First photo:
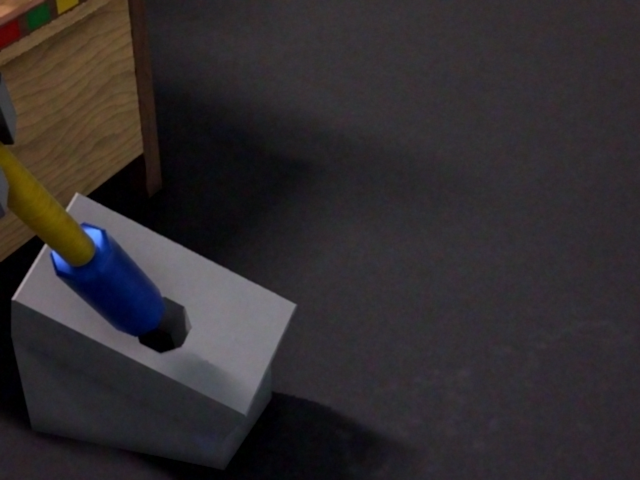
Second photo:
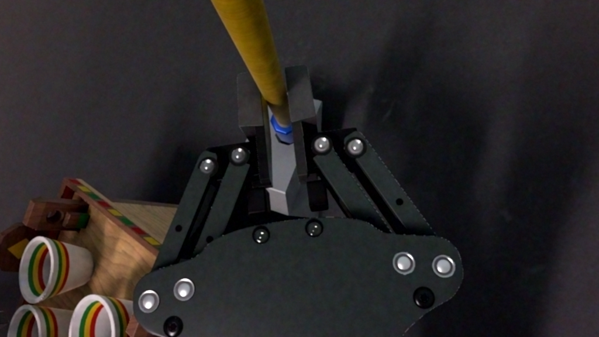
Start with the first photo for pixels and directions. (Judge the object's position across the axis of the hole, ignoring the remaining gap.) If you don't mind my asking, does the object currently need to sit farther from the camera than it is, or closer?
farther
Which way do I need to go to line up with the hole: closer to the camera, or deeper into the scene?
Deeper into the scene.
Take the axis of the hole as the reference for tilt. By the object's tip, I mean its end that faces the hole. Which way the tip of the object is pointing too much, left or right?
It points too much to the right.
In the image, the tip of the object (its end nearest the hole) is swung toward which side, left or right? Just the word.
right
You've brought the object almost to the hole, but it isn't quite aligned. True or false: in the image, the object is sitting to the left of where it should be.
True
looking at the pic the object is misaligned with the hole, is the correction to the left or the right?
to the right
